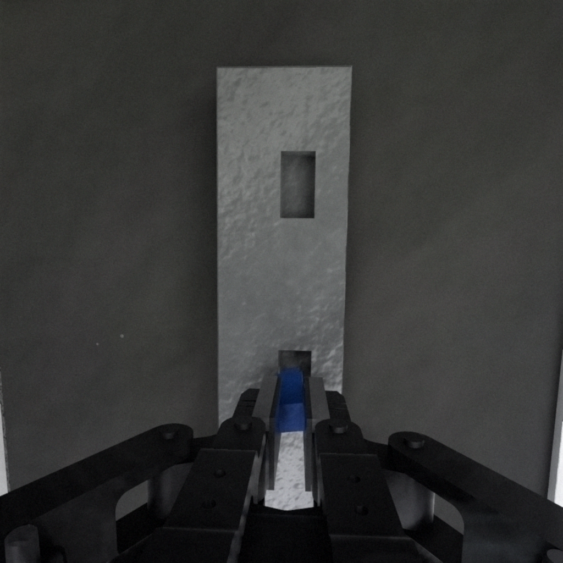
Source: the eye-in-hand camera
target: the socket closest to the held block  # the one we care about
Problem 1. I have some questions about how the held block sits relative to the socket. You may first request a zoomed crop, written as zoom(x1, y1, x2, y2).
zoom(230, 330, 370, 470)
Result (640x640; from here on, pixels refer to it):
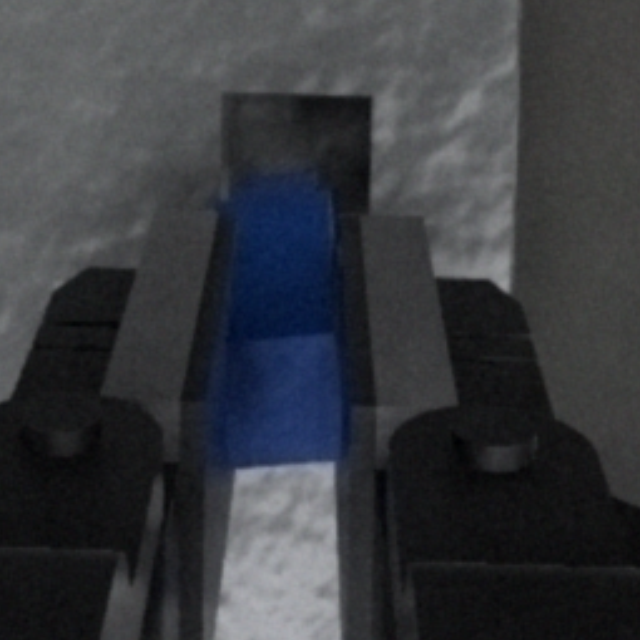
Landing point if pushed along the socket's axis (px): (289, 273)
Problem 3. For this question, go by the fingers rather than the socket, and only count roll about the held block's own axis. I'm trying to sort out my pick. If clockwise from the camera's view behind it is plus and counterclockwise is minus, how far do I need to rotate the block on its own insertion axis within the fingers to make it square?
7°
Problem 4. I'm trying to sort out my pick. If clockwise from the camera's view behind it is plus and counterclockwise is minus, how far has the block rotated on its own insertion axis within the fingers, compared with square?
-7°
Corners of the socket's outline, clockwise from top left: (221, 91), (372, 96), (366, 372), (218, 366)
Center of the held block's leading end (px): (288, 276)
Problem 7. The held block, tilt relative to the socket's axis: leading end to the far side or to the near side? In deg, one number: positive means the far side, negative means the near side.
1
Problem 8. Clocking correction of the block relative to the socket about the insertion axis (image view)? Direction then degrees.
CW 7 deg
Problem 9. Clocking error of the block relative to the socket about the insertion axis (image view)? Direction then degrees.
CCW 7 deg
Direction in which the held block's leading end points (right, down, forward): [0.05, -0.10, 0.99]
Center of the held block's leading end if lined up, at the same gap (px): (294, 235)
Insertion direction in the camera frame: [0.06, -0.11, 0.99]
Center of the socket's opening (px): (294, 232)
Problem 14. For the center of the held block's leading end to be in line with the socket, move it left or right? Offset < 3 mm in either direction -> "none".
none
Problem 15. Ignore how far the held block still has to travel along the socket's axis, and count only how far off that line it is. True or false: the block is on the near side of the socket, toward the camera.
False
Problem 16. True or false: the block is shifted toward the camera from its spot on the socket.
False
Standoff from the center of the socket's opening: 0.06 cm
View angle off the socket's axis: 20°
